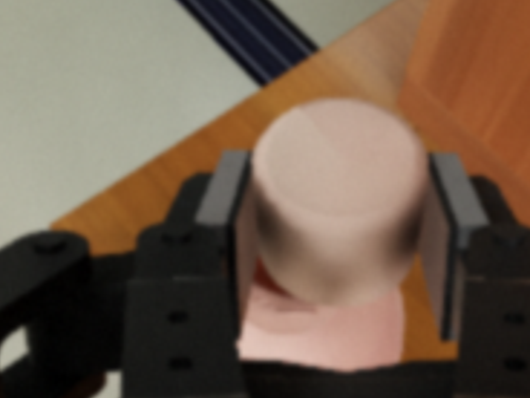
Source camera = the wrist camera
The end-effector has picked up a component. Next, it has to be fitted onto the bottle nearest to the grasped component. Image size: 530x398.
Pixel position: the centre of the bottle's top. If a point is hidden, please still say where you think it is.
[293, 242]
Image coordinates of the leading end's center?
[338, 238]
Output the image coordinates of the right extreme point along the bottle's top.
[358, 259]
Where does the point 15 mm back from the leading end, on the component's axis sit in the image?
[339, 196]
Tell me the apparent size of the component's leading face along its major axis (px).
159
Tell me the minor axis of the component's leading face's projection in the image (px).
130
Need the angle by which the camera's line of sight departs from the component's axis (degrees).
33
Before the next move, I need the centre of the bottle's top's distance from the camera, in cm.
17.8 cm
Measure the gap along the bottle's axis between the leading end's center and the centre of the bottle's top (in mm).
10
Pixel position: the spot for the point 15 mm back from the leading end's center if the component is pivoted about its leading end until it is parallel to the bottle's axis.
[348, 207]
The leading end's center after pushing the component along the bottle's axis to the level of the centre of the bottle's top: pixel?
[332, 256]
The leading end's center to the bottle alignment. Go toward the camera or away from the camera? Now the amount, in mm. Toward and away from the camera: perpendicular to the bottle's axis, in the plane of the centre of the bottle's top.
1 mm away
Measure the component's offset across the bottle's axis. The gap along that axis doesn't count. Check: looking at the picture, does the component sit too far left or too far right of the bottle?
Too far right
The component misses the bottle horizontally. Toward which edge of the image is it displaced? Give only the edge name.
right
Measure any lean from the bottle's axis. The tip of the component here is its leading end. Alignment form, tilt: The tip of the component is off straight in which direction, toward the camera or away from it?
The tip is off straight by 8° toward the camera.
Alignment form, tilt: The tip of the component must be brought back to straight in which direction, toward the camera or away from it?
The tip must be brought back 8° away from the camera.
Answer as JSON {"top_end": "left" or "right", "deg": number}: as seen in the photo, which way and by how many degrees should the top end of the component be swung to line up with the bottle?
{"top_end": "right", "deg": 8}
